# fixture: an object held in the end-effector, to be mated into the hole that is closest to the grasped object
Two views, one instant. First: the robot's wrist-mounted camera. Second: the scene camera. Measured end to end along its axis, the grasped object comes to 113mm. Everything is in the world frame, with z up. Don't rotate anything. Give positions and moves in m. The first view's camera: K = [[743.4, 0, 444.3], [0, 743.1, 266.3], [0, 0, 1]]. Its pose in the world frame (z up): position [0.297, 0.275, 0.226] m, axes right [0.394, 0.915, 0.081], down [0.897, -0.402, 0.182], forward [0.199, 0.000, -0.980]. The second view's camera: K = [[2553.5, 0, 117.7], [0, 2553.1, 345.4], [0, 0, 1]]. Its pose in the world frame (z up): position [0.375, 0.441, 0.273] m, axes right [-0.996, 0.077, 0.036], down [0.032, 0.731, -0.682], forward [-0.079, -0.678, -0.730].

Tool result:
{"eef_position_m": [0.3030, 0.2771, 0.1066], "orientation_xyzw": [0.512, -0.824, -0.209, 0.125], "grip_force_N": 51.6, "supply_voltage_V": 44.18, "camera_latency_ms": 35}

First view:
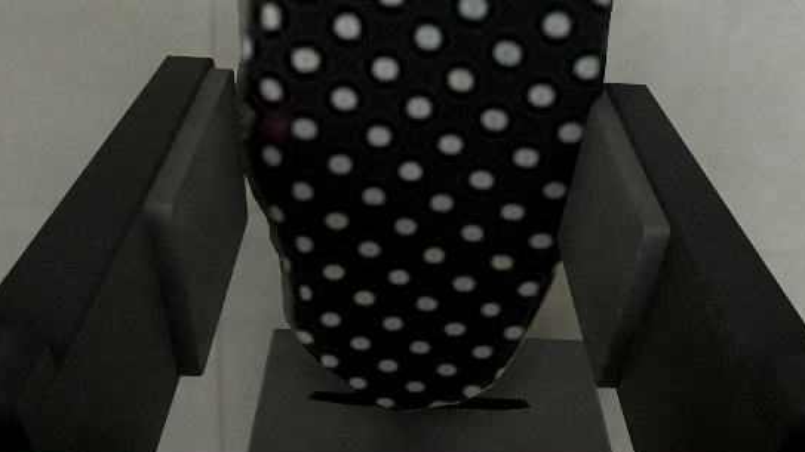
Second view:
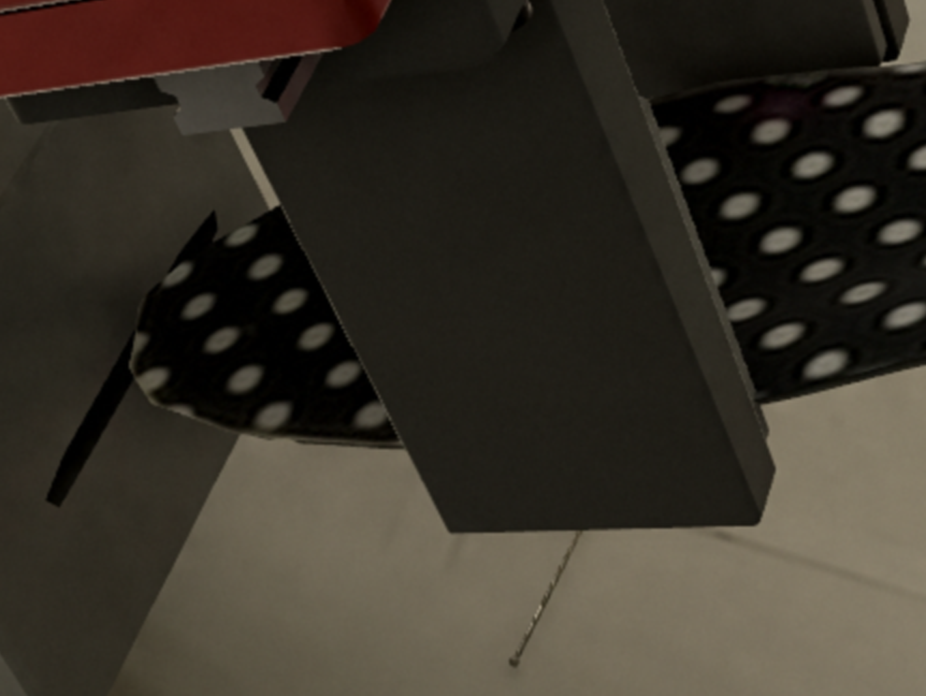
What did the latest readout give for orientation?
[0.512, -0.824, -0.209, 0.125]

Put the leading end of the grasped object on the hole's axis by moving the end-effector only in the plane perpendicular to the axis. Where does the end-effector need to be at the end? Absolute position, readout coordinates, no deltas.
[0.3030, 0.2802, 0.1042]
